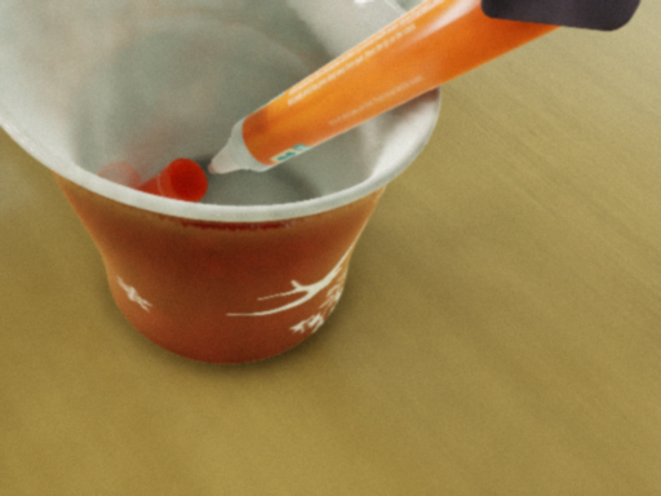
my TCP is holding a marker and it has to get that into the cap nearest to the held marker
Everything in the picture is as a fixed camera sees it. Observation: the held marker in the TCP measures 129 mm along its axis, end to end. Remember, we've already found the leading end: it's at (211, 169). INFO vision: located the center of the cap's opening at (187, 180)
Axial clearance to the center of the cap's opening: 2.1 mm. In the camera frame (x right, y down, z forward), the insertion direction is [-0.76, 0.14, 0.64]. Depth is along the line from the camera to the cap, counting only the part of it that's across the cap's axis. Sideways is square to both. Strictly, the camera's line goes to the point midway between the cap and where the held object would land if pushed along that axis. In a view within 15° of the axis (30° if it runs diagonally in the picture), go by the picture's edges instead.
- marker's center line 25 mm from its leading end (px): (254, 145)
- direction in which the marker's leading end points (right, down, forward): [-0.73, 0.17, 0.66]
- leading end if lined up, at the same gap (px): (191, 178)
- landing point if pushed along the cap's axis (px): (207, 171)
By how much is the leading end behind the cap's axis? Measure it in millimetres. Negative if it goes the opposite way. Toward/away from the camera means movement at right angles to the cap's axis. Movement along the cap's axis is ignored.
9.3
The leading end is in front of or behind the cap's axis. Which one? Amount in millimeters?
9.3 mm behind
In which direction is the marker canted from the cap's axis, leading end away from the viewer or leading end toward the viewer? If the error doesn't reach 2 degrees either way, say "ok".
ok
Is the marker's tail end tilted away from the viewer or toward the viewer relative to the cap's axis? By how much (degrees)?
1 degree toward
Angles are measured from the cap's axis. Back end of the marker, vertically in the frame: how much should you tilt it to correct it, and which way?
3°, down
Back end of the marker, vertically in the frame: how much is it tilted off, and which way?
3°, up
